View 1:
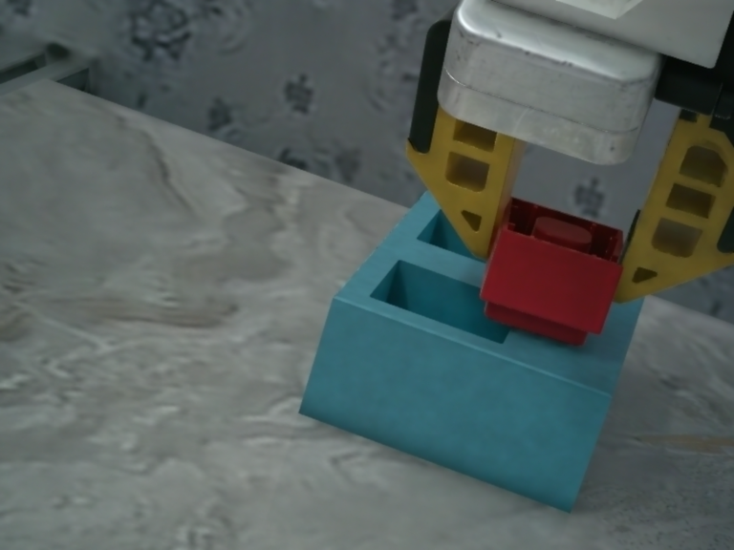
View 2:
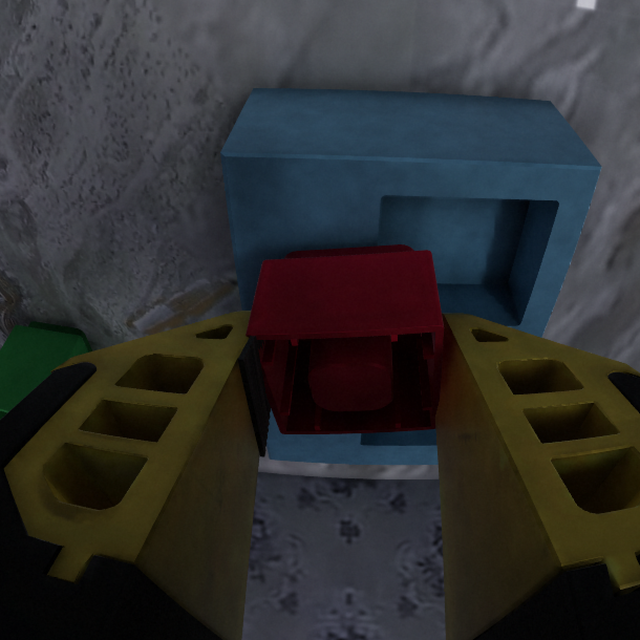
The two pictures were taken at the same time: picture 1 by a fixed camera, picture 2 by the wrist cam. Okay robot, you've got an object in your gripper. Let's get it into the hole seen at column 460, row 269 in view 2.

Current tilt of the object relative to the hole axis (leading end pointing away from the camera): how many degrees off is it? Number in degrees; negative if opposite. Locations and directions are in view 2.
-0.1
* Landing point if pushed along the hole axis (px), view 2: [353, 290]
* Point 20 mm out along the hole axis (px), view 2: [475, 342]
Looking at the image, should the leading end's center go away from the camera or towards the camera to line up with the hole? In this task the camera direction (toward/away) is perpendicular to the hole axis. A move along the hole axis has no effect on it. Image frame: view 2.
Towards
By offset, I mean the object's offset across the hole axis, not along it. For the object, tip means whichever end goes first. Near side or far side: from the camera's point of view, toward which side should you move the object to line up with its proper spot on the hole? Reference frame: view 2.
Near side
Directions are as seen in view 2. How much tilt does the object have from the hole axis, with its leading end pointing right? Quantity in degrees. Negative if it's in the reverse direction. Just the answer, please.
-0.2
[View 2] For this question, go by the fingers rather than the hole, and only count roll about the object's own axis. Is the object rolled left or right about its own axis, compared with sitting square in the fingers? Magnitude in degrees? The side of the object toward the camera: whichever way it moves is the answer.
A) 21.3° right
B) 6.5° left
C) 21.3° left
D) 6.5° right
B
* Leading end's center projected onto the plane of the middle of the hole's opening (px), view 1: [533, 321]
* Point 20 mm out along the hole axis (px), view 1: [471, 229]
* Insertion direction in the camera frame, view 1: [-0.27, 0.90, 0.33]
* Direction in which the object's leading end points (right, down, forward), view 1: [-0.27, 0.90, 0.33]
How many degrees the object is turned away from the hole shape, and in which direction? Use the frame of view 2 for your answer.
6.9° counterclockwise
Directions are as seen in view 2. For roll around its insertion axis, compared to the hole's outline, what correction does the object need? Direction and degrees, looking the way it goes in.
Clockwise 6.9°
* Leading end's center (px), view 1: [535, 316]
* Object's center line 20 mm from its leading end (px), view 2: [352, 370]
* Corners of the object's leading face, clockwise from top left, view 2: [280, 250], [415, 241], [417, 332], [301, 338]
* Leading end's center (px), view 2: [353, 295]
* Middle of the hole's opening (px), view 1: [448, 300]
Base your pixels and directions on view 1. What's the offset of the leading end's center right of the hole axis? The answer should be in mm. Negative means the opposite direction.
22
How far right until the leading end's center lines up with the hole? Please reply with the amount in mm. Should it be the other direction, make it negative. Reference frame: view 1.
-22
